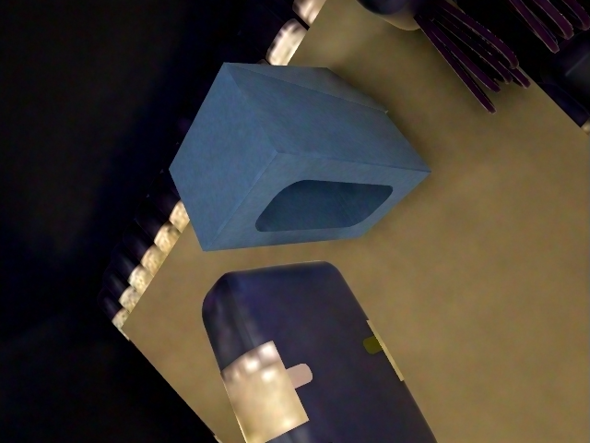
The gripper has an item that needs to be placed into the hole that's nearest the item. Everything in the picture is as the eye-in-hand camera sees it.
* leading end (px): [268, 273]
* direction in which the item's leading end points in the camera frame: [-0.44, -0.79, 0.44]
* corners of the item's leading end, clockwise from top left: [224, 266], [323, 256], [301, 277], [203, 292]
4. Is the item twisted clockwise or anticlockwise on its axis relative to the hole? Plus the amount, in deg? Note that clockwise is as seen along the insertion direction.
clockwise, 0.7°
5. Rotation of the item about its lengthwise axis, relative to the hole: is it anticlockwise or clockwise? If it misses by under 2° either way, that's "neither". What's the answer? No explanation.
neither
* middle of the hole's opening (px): [330, 207]
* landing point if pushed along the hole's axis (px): [261, 259]
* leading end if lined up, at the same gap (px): [339, 221]
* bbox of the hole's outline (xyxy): [245, 178, 400, 233]
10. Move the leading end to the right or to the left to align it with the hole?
right
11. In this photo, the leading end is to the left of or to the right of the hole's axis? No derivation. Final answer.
left
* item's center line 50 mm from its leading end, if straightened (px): [330, 400]
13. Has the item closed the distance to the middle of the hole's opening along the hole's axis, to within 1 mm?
no
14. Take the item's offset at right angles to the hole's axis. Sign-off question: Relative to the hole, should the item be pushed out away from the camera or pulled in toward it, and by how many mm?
In toward the camera, 11.3 mm
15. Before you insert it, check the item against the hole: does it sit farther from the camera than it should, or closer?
Farther
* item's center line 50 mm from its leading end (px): [329, 400]
